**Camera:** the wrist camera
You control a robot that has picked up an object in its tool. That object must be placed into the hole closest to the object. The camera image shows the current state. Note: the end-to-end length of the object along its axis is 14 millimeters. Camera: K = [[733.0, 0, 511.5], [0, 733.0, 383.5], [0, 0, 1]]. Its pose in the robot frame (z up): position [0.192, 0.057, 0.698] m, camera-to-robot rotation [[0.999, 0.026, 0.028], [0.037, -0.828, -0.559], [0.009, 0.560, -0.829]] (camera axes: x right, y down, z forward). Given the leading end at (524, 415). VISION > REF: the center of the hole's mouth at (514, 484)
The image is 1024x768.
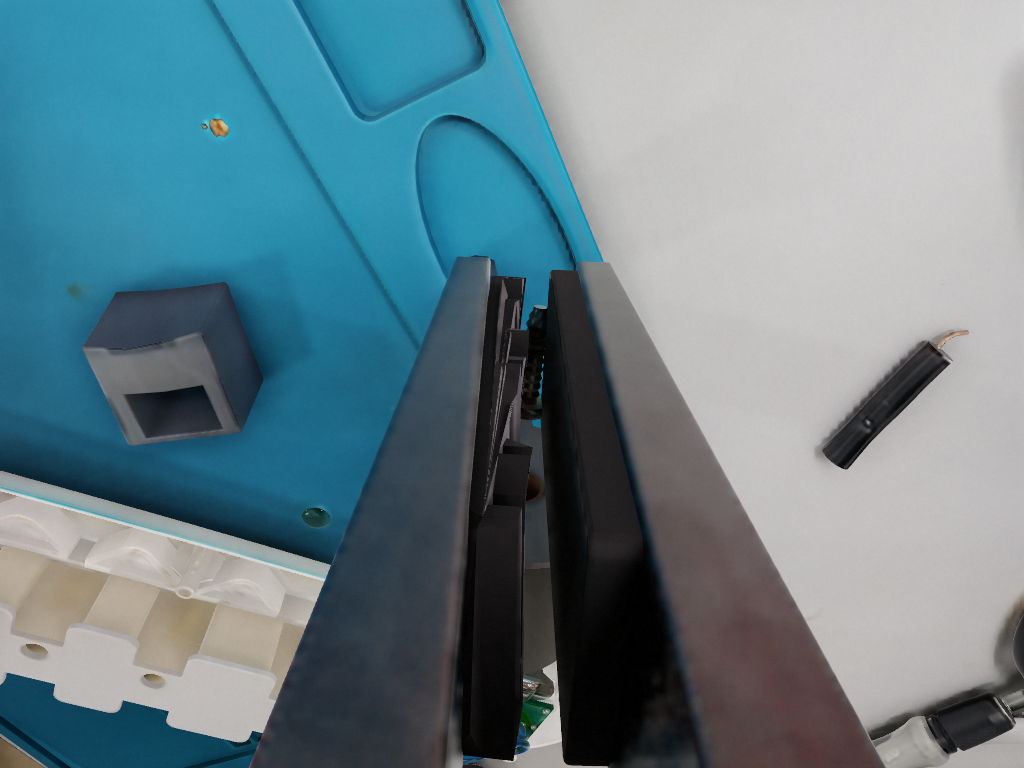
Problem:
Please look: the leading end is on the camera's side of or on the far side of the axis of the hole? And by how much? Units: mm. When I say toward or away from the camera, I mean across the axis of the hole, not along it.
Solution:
Far side, 2.5 mm
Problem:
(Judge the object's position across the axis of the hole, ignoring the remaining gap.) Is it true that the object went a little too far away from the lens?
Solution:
Yes
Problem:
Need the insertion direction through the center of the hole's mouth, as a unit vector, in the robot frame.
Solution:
[-0.11, -0.99, 0.00]
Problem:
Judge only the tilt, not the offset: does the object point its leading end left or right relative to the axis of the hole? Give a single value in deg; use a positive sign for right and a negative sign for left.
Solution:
+2
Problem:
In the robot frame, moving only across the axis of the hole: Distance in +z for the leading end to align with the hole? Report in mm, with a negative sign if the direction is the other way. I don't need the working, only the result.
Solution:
+2.5
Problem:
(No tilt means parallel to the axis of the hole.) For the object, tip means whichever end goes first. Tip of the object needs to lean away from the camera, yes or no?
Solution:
Yes
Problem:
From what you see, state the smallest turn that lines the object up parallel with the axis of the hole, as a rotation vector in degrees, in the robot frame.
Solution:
[11, -1, 0]
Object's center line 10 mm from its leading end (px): (537, 337)
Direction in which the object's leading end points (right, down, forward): [-0.14, 0.91, 0.39]
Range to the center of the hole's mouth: 9.1 cm
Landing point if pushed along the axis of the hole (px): (513, 470)
